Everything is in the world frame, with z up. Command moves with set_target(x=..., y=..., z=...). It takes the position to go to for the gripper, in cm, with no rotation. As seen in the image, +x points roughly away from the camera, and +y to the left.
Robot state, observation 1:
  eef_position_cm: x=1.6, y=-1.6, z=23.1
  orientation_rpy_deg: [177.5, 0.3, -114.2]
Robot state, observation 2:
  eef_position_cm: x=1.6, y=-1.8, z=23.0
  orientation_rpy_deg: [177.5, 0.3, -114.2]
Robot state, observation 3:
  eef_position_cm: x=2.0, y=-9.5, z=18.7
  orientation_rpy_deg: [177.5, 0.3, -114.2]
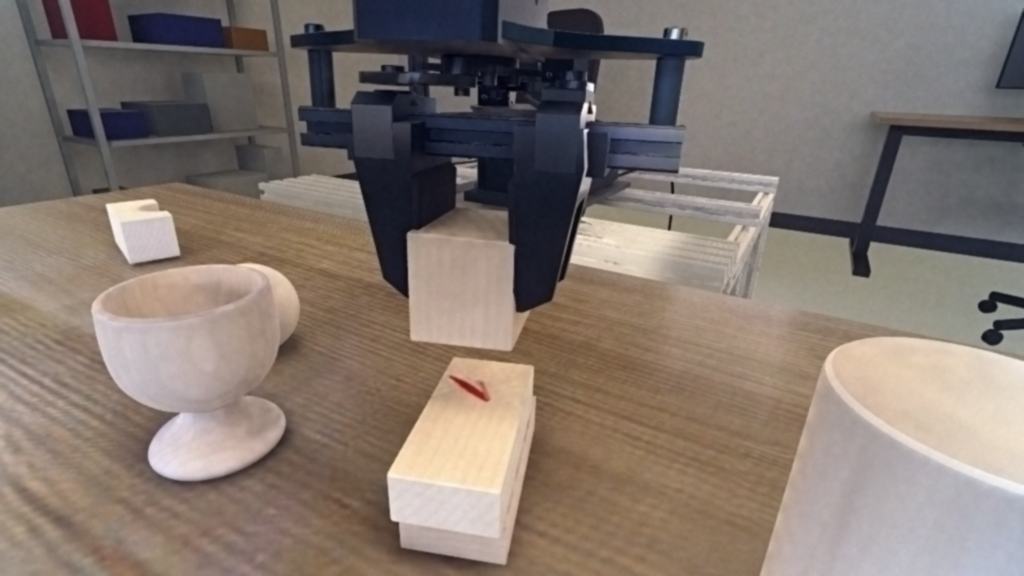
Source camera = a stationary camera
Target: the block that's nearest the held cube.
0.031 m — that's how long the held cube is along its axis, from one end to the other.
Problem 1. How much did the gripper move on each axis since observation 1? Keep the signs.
x=0.4, y=-7.9, z=-4.4
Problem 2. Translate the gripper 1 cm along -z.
set_target(x=2.0, y=-9.5, z=17.7)
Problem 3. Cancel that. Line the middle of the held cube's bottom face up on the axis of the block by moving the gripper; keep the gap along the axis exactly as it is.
set_target(x=0.9, y=-9.3, z=18.7)
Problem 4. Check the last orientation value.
[177.5, 0.3, -114.2]
